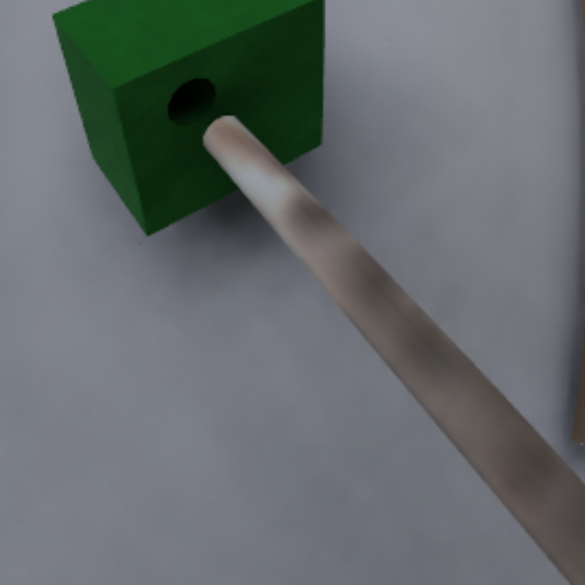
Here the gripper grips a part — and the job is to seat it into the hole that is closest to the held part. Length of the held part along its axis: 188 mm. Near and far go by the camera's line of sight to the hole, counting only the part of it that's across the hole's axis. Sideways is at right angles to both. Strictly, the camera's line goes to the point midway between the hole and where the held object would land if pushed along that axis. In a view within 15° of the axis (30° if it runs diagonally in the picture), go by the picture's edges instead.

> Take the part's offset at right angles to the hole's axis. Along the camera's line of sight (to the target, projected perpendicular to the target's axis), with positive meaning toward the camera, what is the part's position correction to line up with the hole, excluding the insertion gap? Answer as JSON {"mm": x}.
{"mm": 6.3}
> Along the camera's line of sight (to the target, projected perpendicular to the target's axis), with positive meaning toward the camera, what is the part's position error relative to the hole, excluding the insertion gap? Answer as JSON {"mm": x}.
{"mm": -6.3}
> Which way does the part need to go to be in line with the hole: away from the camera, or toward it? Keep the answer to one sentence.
It needs to go toward the camera.
